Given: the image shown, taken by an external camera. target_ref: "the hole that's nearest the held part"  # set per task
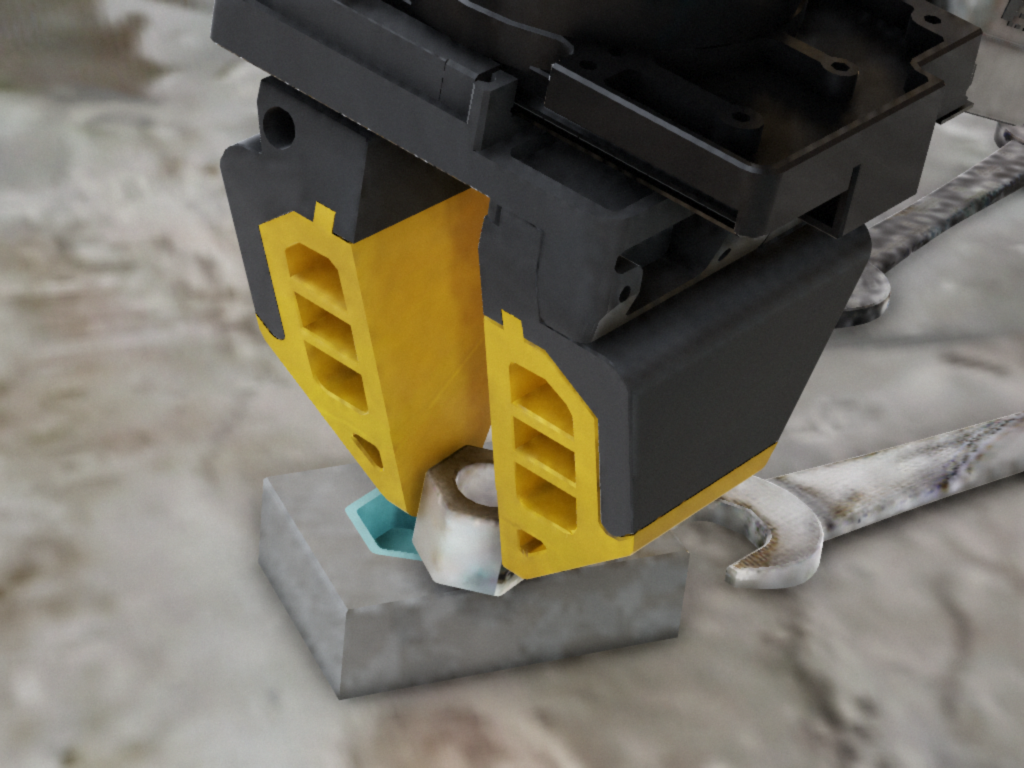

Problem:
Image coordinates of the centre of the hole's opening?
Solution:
[422, 520]

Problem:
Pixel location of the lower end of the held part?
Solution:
[474, 554]

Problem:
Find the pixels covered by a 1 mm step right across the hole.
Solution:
6.4

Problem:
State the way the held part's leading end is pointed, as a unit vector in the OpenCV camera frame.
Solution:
[-0.17, 0.79, 0.59]

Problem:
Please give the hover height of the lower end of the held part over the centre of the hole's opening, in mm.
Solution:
3 mm

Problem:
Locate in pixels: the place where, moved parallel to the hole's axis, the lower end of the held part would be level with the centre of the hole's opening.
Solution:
[473, 569]

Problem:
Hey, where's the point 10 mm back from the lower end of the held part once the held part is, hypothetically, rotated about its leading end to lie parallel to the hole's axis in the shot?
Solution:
[480, 500]

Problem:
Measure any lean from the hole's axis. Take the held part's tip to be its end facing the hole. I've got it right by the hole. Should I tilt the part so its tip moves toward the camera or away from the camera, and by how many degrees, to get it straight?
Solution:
Tip toward the camera, 4°

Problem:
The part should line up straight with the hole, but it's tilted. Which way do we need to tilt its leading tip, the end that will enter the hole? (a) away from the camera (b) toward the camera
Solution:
b

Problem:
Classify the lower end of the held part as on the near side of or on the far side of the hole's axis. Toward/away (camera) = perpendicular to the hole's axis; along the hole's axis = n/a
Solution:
Near side

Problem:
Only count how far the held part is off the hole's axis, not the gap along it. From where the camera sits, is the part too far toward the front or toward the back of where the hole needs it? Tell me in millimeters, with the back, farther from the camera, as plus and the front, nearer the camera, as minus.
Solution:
-12 mm

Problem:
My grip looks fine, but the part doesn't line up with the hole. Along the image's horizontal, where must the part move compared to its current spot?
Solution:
To the left of it.

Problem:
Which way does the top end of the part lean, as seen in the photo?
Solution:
Right

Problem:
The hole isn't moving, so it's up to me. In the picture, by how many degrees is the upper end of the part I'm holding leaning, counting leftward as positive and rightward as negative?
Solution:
-5°
